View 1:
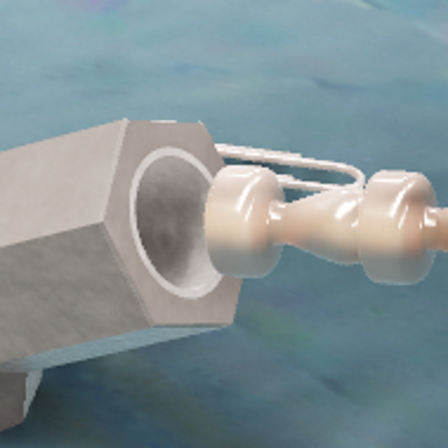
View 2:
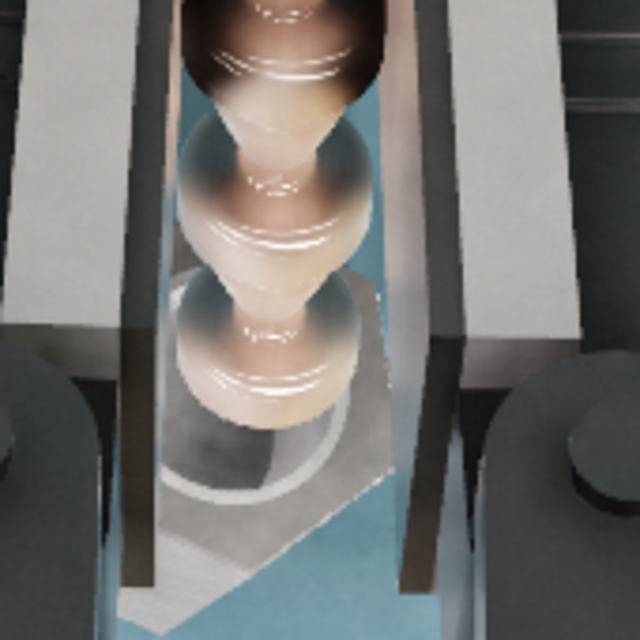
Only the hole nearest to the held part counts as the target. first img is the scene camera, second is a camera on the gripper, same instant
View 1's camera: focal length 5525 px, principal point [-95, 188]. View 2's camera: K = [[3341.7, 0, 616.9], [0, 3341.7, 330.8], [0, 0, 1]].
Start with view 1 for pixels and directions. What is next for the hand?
Tilt the held part's rear end 15 degrees toward the top of the picture and 16 degrees toward the viewer, pivoting on its leading end. Then slide it straight in.
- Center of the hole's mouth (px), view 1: [180, 222]
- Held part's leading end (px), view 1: [222, 220]
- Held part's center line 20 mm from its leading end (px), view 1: [413, 228]
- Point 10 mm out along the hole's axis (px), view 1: [256, 203]
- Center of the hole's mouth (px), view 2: [230, 383]
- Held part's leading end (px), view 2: [267, 354]
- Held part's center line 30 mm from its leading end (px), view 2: [281, 67]
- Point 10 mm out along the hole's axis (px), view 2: [267, 349]
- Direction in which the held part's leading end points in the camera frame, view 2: [-0.11, 0.52, 0.85]
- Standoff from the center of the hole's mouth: 5.9 mm
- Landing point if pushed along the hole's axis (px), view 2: [245, 374]
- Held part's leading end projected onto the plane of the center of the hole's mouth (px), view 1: [177, 231]

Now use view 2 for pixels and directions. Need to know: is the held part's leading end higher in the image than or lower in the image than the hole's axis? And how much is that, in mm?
Higher, 0.7 mm
